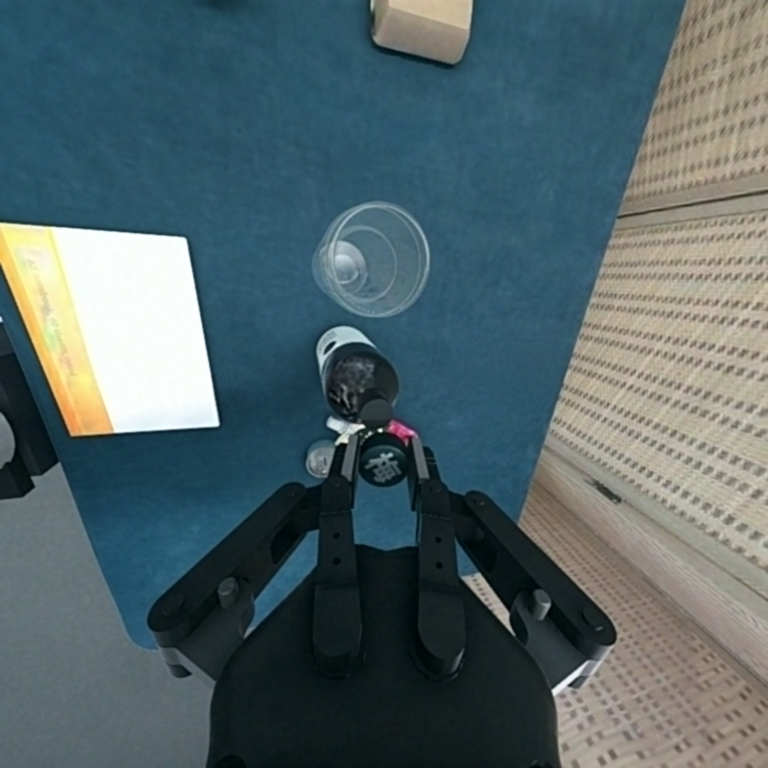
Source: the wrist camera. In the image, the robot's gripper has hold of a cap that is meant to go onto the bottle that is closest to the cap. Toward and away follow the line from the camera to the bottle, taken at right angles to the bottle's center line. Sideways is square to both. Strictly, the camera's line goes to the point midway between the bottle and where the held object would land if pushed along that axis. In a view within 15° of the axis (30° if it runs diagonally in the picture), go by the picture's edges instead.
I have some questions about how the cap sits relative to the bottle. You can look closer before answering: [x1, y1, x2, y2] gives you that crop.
[320, 360, 450, 490]
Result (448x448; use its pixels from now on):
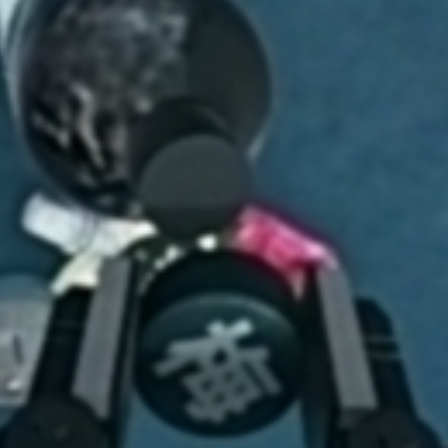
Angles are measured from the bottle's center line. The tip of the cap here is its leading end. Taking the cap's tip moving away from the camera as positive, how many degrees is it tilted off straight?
6.1°
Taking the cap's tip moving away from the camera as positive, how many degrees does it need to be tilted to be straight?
-6.1°
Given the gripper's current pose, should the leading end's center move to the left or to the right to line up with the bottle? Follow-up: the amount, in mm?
Right, 7.0 mm
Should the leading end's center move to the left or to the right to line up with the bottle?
Right
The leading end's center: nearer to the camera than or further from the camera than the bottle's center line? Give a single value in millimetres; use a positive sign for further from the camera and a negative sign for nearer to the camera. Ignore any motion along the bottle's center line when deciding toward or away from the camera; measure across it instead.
9.1
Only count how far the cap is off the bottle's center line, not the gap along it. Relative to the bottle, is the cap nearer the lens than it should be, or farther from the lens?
Farther
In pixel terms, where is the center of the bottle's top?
(196,189)
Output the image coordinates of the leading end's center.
(218,317)
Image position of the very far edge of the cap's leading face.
(248,380)
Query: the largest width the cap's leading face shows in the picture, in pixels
165 px
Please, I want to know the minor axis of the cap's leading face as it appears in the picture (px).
138 px
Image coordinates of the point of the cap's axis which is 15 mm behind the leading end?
(219,371)
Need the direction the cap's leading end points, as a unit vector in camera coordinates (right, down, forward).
[-0.01, -0.36, 0.93]
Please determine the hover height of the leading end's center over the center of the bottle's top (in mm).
28.0 mm
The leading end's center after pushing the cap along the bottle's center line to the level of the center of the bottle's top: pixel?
(182,239)
